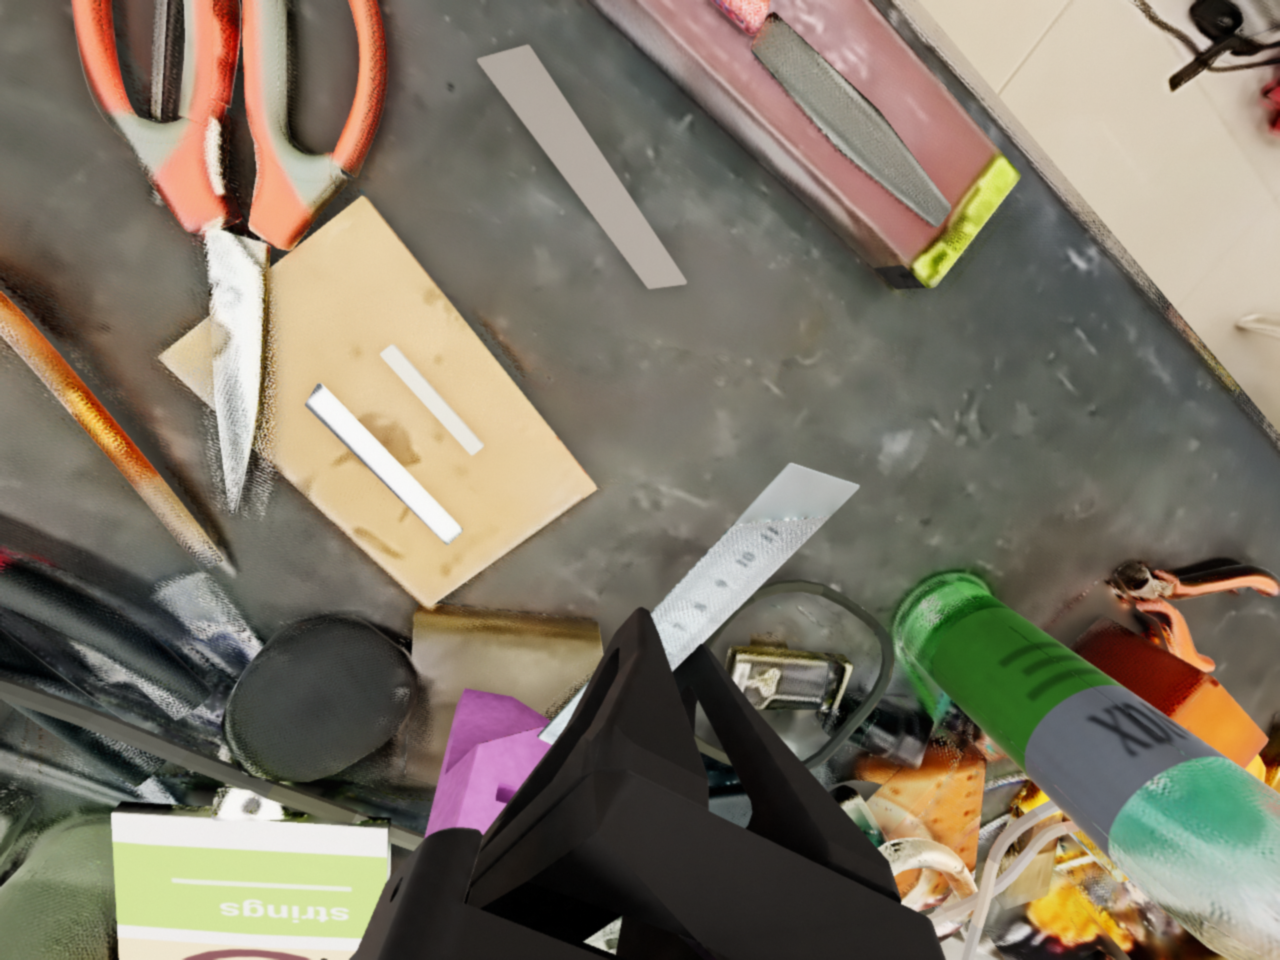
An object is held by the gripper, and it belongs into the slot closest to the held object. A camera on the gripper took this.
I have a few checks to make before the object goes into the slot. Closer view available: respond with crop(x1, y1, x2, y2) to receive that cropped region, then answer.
crop(450, 700, 600, 850)
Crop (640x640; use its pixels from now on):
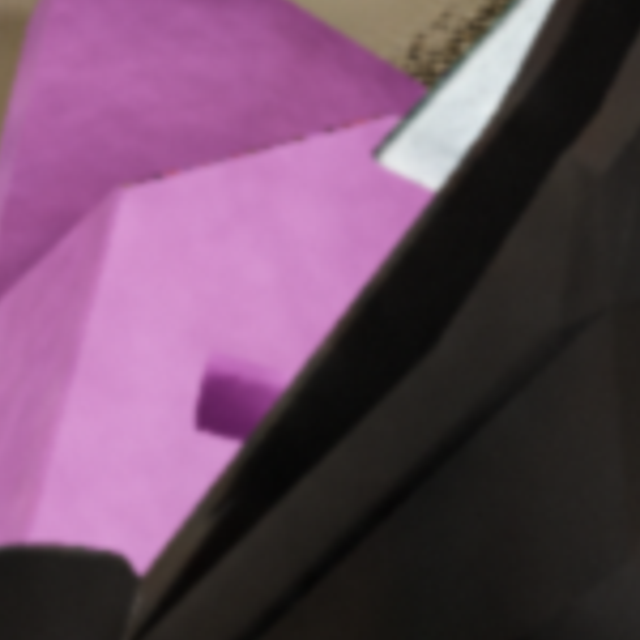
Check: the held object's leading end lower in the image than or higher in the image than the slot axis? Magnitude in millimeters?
9.7 mm higher
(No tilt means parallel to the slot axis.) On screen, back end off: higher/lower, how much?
Higher, 9°
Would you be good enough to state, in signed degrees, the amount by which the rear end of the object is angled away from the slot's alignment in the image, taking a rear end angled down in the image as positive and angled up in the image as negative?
-9°
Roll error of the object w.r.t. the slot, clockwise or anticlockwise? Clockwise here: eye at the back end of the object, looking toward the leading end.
clockwise
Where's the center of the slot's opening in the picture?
(336, 427)
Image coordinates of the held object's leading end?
(469, 210)
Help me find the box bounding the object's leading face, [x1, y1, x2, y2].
[366, 157, 569, 262]
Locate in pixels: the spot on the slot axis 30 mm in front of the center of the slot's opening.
(505, 305)
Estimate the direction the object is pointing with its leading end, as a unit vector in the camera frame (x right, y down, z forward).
[-0.56, 0.72, 0.41]
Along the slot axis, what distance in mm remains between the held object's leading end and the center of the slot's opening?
22.3 mm
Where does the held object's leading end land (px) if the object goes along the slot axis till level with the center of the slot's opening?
(350, 303)
